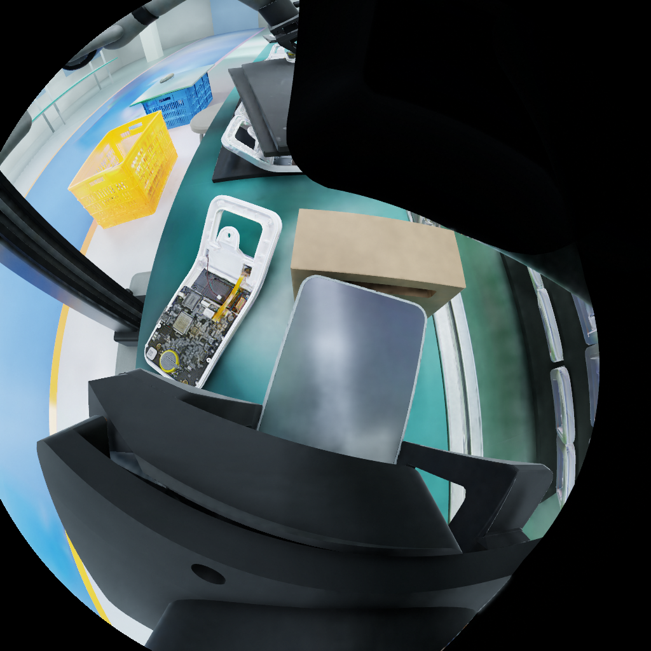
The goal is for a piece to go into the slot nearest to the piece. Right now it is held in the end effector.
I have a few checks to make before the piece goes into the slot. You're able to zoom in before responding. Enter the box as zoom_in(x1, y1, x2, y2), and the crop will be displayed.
zoom_in(220, 210, 520, 510)
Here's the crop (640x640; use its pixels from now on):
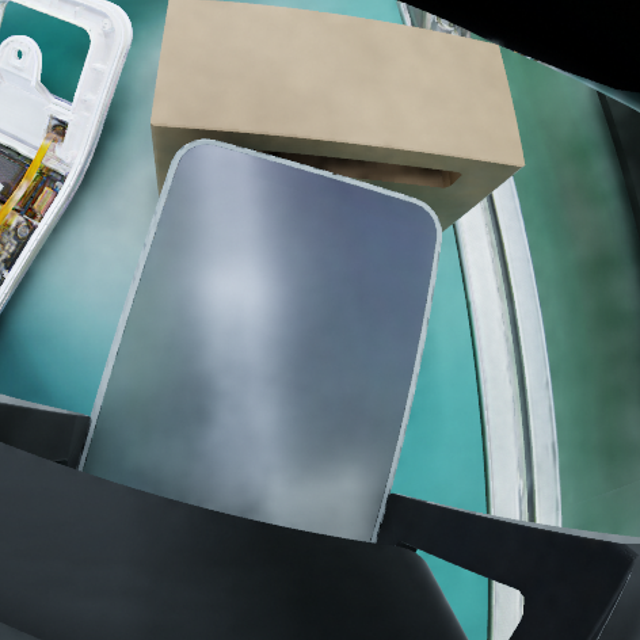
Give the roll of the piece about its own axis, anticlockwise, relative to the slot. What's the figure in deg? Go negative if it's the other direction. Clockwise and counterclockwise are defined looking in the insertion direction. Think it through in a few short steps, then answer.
Across its leading end, its midline runs from (197, 141) to (426, 208)
Matched to the slot, that would run from (197, 141) to (426, 208)
So it's rolled about 0°
Answer: 0
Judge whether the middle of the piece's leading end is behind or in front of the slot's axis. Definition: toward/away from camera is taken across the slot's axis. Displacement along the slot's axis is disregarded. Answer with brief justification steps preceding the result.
Leading end at (315, 174), slot at (340, 167)
Gap along the axis ≈ 8.3 mm
Pushed straight in, it lands at (314, 146)
Its miss has a component of 21.3 px toward the viewer
Scale that way ≈ 1.66 px/mm
Offset = 21.3 / 1.66 = 12.8 mm
Answer: In front
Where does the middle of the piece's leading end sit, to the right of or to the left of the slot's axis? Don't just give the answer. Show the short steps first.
Leading end at (315, 174), slot at (340, 167)
Gap along the axis ≈ 8.3 mm
Pushed straight in, it lands at (314, 146)
Its miss has a component of 25.1 px to the left
Scale that way ≈ 3.56 px/mm
Offset = 25.1 / 3.56 = 7.1 mm
Answer: Left
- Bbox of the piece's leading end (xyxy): [197, 134, 433, 213]
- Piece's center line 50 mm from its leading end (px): (269, 361)
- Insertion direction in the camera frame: [0.06, -0.95, 0.31]
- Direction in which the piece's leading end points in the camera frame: [0.26, -0.92, 0.28]
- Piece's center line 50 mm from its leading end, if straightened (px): (313, 366)
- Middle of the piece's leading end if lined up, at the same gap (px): (341, 193)
